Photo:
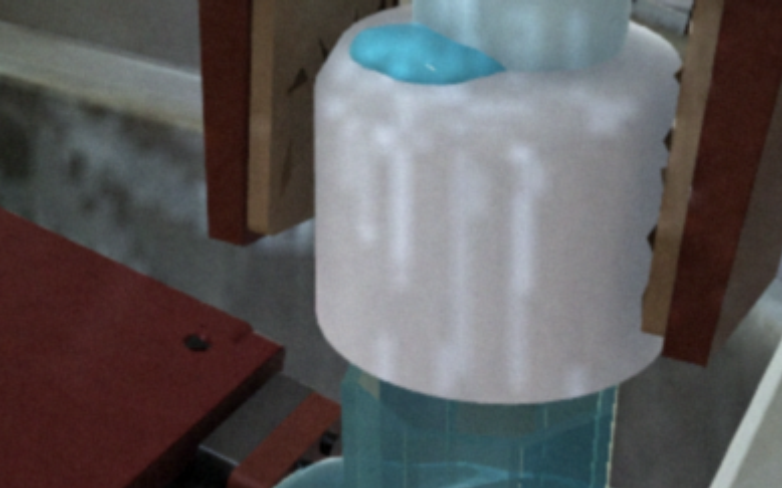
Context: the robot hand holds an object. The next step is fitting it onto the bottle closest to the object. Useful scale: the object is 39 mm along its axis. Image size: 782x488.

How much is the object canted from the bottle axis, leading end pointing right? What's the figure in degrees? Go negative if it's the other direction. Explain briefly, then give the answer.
Leading end at (492, 308)
20 mm back along its center line: (506, 88)
If it were straight, that would be at (500, 87)
The difference has a component of 5.7 px right
At about 12.52 px/mm, that's 5.7 / 12.52 = 0.5 mm
Its top leans asin(0.5 / 20) = 1° that way, so its leading end points left
Answer: -1

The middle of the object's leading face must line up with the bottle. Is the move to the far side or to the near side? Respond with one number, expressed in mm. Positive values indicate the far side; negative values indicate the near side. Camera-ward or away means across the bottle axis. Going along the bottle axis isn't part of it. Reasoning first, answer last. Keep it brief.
Leading end at (492, 308), bottle at (483, 370)
Gap along the axis ≈ 5.4 mm
Pushed straight on, it lands at (490, 362)
Its miss has a component of 8.3 px to the far side
Scale that way ≈ 5.67 px/mm
Offset = 8.3 / 5.67 = 1.5 mm
Answer: -1.5

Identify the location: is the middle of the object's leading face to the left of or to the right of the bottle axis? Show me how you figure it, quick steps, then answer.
Leading end at (492, 308), bottle at (483, 370)
Gap along the axis ≈ 5.4 mm
Pushed straight on, it lands at (490, 362)
Its miss has a component of 6.7 px right
Scale that way ≈ 11.16 px/mm
Offset = 6.7 / 11.16 = 0.6 mm
Answer: Right

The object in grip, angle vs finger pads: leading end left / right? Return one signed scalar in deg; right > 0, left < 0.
0
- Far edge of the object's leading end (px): (495, 230)
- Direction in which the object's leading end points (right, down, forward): [-0.04, 0.81, 0.58]
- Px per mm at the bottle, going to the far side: 5.7
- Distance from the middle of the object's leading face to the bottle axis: 1.6 mm
